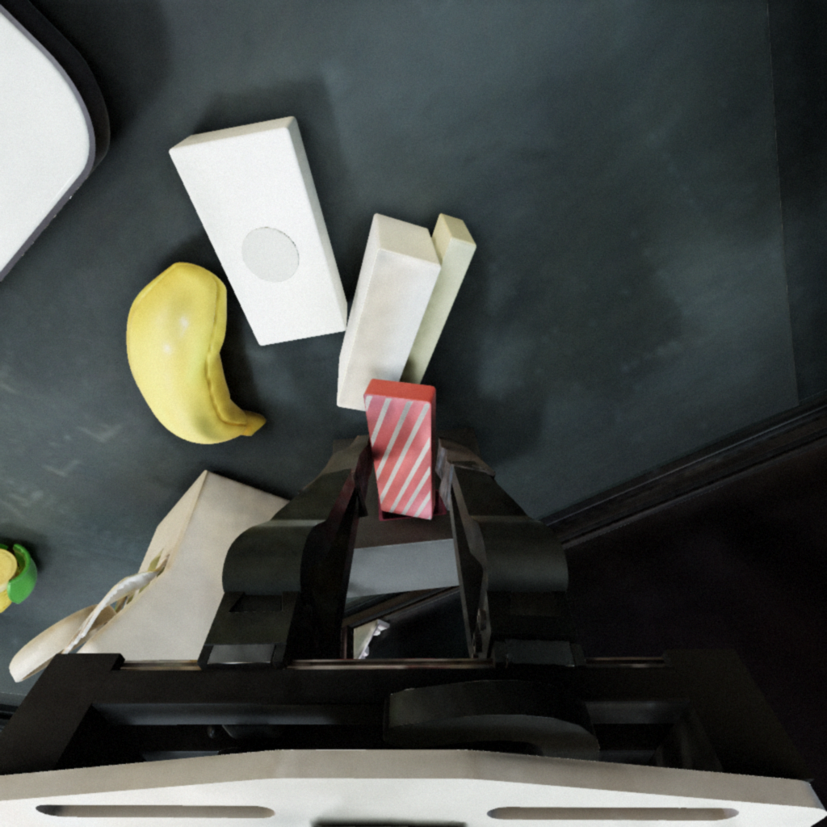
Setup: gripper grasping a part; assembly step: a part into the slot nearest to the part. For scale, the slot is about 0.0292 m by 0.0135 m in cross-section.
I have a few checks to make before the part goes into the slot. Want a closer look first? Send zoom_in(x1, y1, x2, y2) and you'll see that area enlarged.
zoom_in(310, 350, 550, 590)
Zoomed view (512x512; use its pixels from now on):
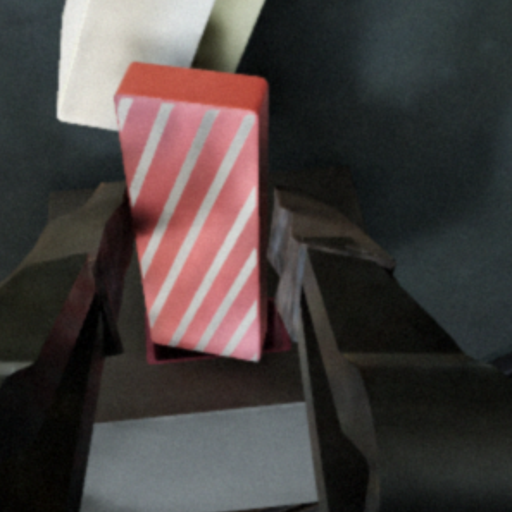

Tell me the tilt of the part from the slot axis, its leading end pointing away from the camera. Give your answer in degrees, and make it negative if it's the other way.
1

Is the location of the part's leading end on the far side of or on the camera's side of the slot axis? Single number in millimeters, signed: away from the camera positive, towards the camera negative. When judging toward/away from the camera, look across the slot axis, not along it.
-3.1

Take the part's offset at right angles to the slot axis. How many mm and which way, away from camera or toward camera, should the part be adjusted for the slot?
3.1 mm away from the camera.

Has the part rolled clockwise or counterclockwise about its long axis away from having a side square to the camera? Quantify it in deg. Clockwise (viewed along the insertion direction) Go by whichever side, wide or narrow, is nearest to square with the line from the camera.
Clockwise, 17°

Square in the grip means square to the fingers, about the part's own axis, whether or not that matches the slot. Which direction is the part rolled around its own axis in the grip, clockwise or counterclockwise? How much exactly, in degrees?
Clockwise, 13°

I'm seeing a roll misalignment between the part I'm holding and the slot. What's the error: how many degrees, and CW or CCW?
19° CW

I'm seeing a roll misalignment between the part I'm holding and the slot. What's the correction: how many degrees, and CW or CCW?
19° CCW

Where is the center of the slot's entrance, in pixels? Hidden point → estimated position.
(216, 329)

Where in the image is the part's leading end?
(209, 336)

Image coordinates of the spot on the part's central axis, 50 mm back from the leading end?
(198, 186)

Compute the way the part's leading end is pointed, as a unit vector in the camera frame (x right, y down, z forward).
[0.03, 0.72, 0.70]

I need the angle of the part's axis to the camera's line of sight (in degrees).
33°

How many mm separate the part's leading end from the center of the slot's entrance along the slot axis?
2.1 mm

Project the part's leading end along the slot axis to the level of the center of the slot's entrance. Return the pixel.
(209, 341)

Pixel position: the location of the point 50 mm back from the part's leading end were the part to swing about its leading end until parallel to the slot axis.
(199, 182)

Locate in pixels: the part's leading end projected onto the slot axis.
(216, 324)

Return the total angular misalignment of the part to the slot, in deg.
1°
